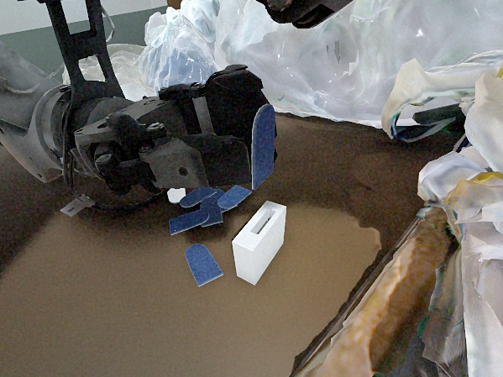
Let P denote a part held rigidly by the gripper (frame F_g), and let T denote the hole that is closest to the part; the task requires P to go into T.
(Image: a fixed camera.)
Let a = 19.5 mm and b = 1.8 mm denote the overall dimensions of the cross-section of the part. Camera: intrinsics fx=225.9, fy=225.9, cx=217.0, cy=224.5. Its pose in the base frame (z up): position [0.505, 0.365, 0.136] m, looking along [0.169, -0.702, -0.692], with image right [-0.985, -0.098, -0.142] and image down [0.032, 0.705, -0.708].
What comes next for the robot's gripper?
It's lined up and straight, so push it straight in.
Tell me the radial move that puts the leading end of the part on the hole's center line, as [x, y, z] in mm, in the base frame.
[-0.2, -0.3, 0.0]
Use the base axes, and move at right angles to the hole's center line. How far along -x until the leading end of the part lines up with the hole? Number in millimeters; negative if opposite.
+0.2
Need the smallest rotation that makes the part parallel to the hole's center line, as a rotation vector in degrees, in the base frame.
[2, 1, 0]
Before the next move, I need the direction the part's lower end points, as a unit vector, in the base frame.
[0.02, -0.03, -1.00]
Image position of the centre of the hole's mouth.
(263, 221)
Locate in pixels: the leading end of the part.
(262, 180)
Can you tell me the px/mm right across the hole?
1.6
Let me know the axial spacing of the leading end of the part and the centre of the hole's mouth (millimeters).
30.3
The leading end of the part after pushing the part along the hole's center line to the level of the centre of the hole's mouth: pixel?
(263, 221)
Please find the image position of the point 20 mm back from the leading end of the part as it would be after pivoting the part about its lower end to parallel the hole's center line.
(262, 144)
